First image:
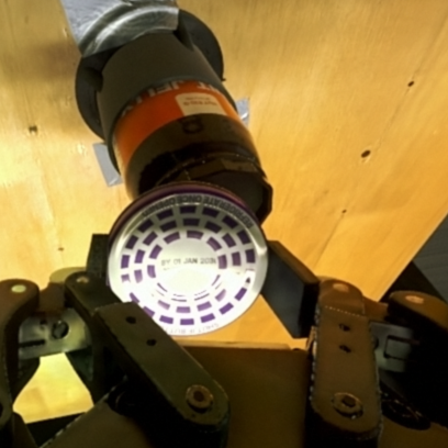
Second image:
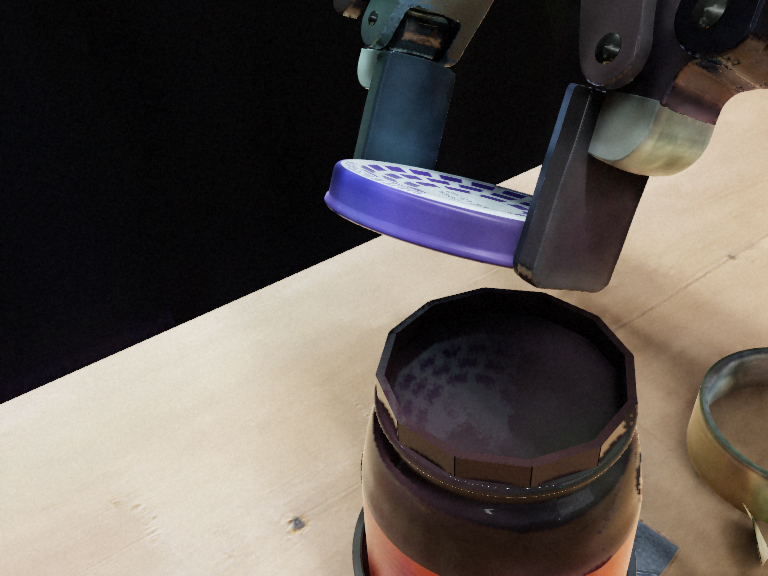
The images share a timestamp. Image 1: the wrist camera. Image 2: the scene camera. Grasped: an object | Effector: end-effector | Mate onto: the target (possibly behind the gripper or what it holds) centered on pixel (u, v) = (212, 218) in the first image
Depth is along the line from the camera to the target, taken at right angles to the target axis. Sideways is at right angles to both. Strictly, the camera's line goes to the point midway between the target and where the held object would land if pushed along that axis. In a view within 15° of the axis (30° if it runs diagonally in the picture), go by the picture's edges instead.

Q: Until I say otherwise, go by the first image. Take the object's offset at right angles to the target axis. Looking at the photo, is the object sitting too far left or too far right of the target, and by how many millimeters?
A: Too far left, 18.4 mm
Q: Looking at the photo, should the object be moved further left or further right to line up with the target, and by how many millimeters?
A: Further right, 18.4 mm
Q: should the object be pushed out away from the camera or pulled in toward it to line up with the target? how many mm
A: pushed out away from the camera, 12.7 mm
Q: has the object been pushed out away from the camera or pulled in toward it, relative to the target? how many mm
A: pulled in toward the camera, 12.7 mm
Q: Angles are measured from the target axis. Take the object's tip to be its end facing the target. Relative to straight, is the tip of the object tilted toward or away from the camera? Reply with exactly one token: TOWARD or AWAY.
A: AWAY
